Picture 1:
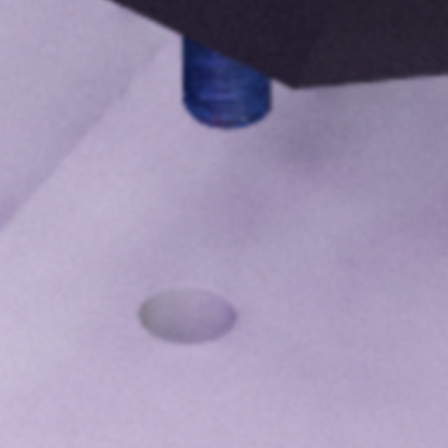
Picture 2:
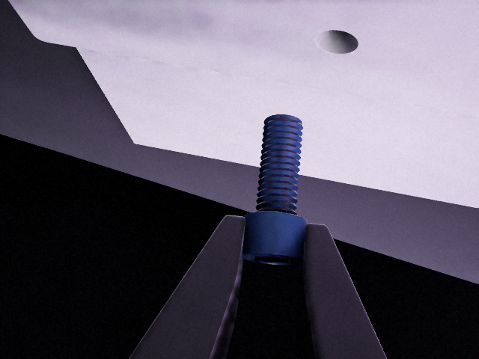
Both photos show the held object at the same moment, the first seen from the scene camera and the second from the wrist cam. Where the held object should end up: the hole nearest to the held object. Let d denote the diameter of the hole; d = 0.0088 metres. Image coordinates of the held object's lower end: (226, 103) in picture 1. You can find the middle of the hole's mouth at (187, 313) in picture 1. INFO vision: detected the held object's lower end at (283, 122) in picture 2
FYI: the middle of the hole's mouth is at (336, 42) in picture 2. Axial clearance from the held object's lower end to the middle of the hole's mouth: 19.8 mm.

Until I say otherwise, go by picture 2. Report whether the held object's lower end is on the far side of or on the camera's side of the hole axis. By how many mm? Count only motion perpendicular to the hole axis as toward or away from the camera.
0.0 mm
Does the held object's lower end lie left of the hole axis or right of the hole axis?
left
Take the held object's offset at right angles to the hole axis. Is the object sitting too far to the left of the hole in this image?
Yes
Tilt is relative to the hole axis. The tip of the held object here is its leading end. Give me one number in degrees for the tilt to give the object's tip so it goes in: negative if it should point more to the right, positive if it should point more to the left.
-6.0°
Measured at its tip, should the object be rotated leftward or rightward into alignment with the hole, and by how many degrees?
Rightward, 6.0°
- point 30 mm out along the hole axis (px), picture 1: (196, 52)
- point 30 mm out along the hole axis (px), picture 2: (312, 176)
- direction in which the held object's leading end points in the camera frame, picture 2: [0.10, -0.95, 0.29]
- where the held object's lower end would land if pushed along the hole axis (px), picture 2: (300, 37)
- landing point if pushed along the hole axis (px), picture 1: (219, 270)
